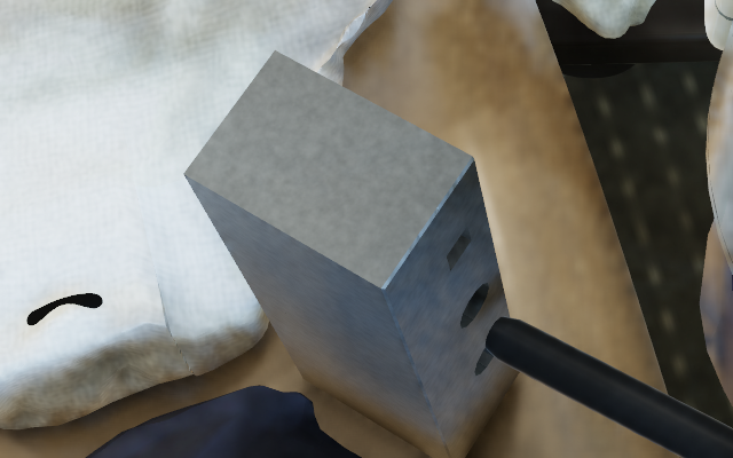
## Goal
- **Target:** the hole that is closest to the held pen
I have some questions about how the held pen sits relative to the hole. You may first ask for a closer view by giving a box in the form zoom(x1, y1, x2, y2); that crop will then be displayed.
zoom(400, 208, 650, 458)
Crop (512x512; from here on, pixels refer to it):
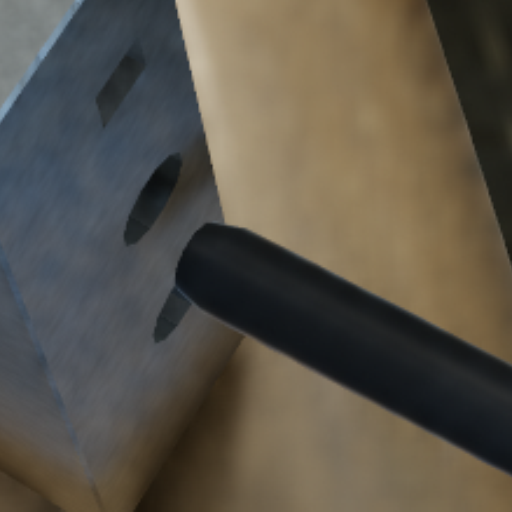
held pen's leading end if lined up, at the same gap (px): (216, 236)
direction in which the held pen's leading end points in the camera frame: [-0.80, -0.40, 0.45]
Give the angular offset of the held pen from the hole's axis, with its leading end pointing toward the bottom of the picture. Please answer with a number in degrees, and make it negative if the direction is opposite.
2
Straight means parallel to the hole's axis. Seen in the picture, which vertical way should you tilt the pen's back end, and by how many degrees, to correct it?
Down, 2°
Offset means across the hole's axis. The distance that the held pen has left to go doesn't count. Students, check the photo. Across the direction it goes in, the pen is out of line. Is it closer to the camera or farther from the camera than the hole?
Closer
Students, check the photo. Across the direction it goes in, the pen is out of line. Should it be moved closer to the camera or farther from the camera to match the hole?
Farther
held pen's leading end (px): (196, 256)
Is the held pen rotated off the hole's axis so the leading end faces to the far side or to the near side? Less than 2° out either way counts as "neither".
far side
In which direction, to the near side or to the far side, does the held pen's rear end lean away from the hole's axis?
near side
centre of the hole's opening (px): (152, 199)
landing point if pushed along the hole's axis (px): (132, 219)
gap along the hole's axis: 8.9 mm
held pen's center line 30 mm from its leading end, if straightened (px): (418, 384)
